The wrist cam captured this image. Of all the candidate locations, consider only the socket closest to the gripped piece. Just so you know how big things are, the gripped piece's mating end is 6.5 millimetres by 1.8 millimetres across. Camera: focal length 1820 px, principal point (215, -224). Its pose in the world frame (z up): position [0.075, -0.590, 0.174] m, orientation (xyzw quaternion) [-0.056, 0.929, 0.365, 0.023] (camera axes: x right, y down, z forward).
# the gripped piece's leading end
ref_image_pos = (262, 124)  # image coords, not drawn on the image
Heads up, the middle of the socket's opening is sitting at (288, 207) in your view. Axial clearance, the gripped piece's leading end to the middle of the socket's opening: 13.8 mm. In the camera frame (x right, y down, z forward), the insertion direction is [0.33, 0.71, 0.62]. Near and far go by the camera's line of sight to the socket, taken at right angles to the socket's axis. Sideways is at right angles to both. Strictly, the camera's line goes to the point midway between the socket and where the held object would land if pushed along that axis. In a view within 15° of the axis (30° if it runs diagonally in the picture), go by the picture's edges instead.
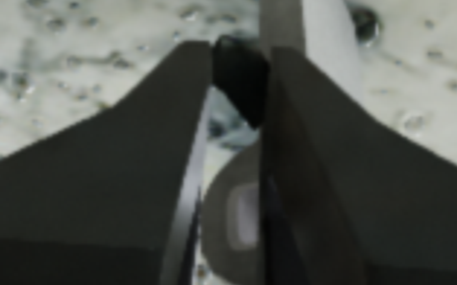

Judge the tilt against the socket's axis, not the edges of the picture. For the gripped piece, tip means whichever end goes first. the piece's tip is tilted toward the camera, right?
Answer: yes

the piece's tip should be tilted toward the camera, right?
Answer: no

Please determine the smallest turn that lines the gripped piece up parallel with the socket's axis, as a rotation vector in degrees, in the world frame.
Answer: [-8, -3, -3]

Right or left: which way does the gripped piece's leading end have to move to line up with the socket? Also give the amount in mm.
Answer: left, 1.8 mm

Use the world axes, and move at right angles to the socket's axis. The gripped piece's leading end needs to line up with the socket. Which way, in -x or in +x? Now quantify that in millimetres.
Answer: +x, 1.5 mm

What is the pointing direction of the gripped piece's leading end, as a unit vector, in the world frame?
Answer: [-0.45, 0.88, 0.14]
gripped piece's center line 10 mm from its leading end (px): (228, 56)
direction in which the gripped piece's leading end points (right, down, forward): [0.36, 0.79, 0.49]
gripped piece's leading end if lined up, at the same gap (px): (247, 132)
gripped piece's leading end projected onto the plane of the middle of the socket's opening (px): (302, 199)
